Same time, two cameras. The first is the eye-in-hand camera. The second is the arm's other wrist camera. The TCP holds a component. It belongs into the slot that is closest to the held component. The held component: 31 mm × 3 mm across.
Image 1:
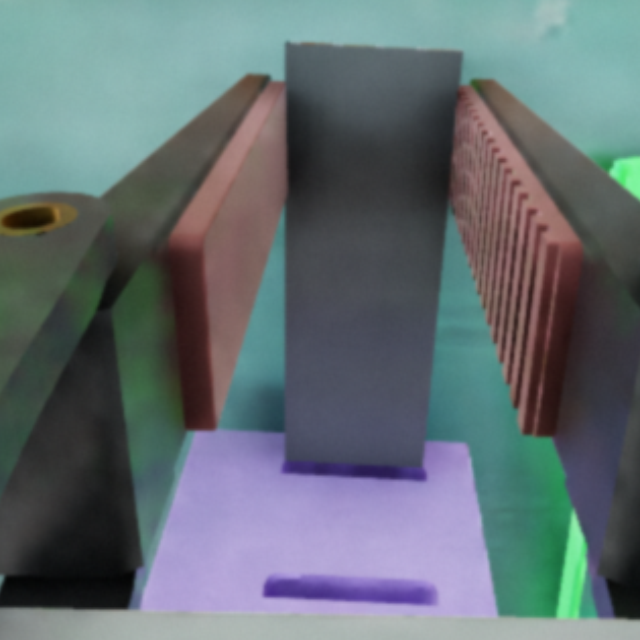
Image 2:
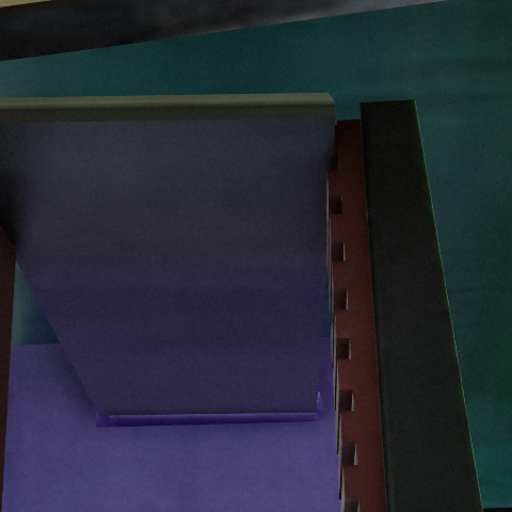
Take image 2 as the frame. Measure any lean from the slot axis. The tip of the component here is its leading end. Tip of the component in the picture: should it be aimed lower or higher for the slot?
higher
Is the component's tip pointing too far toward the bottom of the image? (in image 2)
Yes
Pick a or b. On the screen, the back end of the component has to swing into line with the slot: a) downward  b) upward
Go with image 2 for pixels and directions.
a
